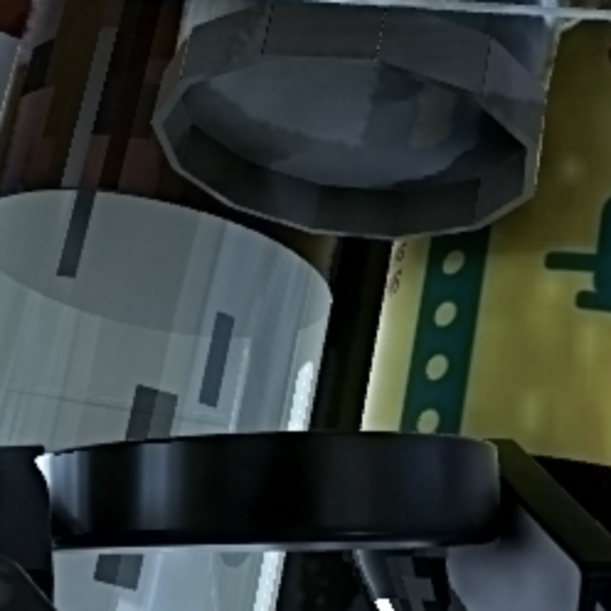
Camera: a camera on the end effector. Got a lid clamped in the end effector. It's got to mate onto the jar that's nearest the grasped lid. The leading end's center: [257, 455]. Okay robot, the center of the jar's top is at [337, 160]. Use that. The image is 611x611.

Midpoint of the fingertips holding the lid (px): [243, 497]
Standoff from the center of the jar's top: 42.5 mm
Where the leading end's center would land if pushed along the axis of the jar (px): [318, 166]
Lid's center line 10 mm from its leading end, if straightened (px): [241, 529]

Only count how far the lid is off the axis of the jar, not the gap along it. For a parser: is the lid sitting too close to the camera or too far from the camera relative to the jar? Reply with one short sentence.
It is too far from the camera.

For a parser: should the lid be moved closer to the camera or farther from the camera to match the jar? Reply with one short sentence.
It should be moved closer to the camera.

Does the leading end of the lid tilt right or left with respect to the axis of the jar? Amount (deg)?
Left, 14.3°

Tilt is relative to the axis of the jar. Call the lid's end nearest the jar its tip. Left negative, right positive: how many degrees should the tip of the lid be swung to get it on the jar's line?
14.3°

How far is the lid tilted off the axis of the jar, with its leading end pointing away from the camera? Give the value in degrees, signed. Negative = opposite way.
-8.2

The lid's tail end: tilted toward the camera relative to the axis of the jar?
No
